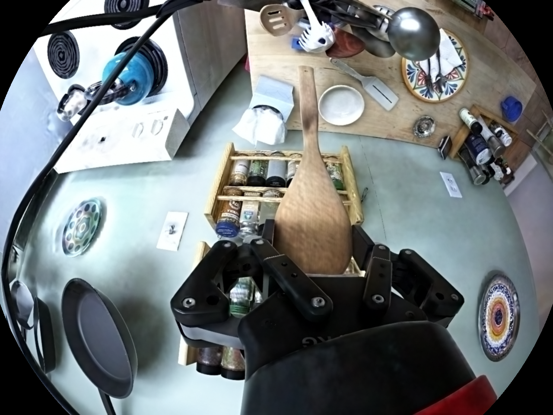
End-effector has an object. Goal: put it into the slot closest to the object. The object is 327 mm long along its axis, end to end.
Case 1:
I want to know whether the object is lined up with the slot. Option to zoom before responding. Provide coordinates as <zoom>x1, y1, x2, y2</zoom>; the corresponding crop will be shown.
<zoom>250, 0, 350, 100</zoom>
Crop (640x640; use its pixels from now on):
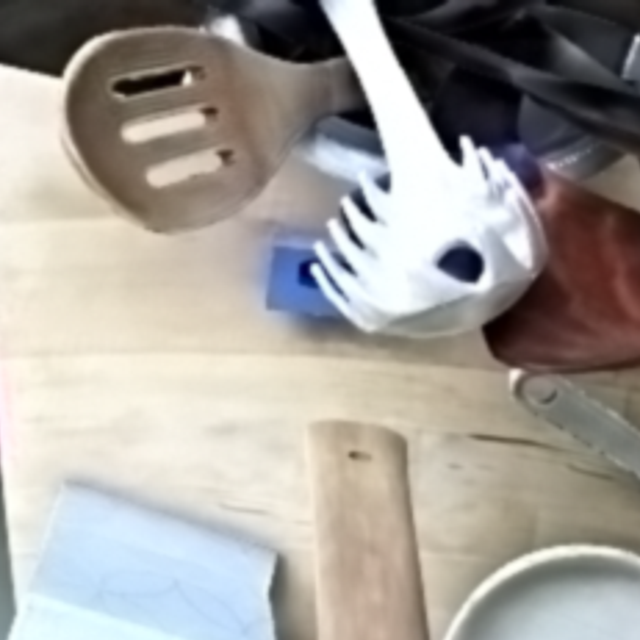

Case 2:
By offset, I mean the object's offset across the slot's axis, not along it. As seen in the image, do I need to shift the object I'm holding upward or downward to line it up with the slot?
upward

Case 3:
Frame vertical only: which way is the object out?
Toward the bottom

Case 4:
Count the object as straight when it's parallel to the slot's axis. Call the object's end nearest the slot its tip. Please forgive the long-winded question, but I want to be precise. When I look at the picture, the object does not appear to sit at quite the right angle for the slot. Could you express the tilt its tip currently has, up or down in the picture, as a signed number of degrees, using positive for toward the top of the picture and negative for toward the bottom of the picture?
+7°

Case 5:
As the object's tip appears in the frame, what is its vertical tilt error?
Tip tilted up
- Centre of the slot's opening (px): (337, 277)
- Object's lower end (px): (354, 433)
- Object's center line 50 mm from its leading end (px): (362, 518)
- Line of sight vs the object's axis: 25°
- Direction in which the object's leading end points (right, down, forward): [0.07, -0.90, 0.43]
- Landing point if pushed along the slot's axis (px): (328, 281)
